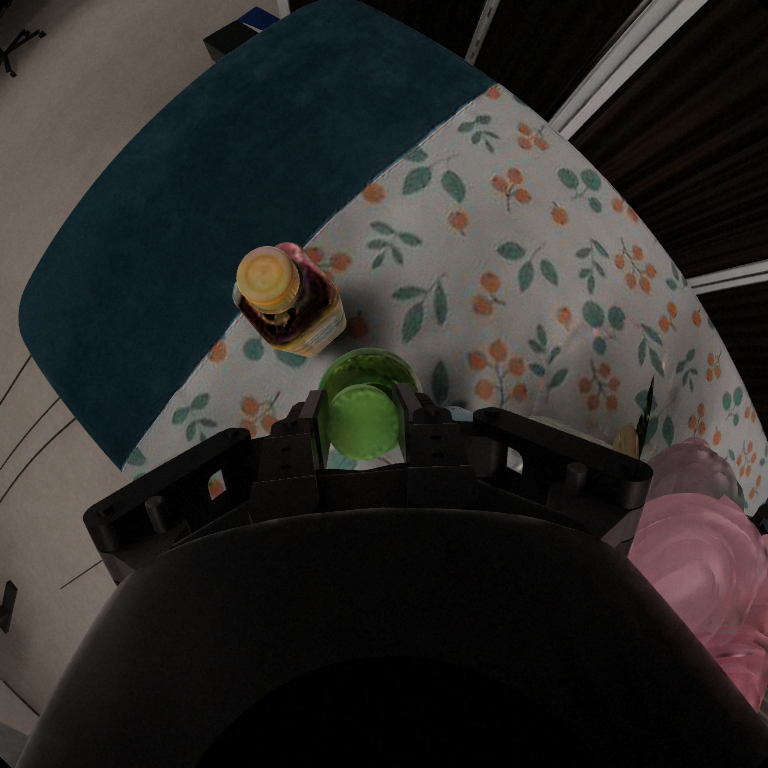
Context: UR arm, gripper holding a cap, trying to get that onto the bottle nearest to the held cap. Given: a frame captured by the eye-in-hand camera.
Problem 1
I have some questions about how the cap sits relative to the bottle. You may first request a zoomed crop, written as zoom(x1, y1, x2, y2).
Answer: zoom(280, 360, 410, 490)
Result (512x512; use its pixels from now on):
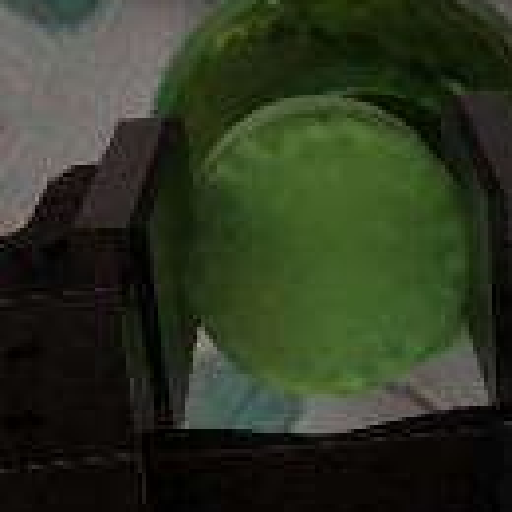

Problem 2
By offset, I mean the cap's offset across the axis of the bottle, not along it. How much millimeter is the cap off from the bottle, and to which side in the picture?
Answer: 5.3 mm to the left

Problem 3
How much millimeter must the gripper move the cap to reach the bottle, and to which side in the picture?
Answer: 5.3 mm to the right

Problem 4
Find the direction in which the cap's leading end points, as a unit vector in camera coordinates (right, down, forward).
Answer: [-0.09, -0.06, 0.99]

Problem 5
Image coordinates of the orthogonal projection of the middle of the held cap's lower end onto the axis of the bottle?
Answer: (369, 214)

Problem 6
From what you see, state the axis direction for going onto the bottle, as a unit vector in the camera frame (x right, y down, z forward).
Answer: [-0.06, -0.05, 1.00]

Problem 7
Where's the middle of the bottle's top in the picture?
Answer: (367, 205)

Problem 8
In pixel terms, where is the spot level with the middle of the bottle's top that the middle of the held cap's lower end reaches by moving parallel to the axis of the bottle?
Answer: (320, 219)

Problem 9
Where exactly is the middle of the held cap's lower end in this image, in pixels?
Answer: (321, 228)

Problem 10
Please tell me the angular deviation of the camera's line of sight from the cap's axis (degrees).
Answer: 9.1°

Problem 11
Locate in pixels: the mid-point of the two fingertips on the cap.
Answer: (321, 212)

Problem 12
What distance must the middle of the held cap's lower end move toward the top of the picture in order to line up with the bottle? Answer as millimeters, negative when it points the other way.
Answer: +1.5

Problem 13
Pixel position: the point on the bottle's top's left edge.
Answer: (252, 206)
